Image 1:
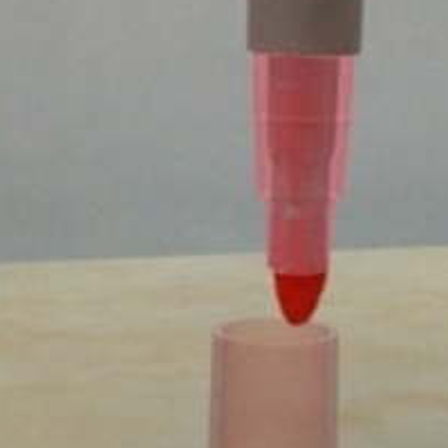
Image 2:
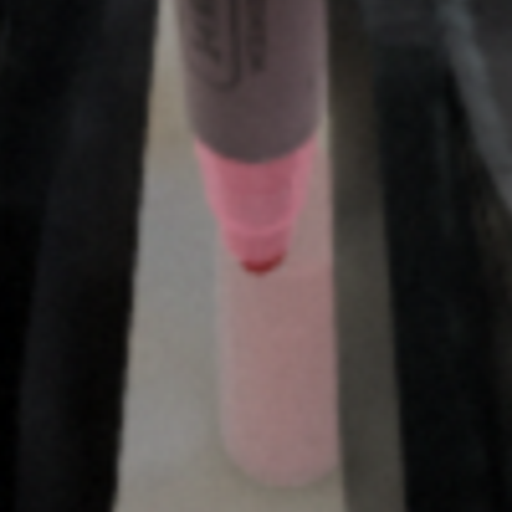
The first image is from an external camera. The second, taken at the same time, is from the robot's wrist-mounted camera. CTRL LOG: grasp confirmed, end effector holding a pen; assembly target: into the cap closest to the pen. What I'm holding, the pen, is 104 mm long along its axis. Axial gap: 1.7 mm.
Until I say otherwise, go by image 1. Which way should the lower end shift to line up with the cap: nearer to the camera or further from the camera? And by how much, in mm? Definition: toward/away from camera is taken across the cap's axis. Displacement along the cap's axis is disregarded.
6 mm further
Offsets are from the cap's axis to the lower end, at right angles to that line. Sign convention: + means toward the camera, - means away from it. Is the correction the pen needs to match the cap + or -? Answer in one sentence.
The correction is -.
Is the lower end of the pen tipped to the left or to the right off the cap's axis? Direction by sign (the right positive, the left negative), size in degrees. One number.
-0.3
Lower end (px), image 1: (296, 326)
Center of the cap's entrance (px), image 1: (275, 330)
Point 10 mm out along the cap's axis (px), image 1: (277, 229)
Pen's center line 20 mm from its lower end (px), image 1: (302, 117)
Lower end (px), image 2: (258, 262)
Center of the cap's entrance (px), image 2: (289, 207)
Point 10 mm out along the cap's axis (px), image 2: (289, 146)
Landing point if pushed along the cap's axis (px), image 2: (258, 272)
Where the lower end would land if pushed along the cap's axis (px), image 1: (296, 344)
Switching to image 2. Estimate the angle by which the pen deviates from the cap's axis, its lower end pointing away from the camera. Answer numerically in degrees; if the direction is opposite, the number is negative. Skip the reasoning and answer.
+0.5
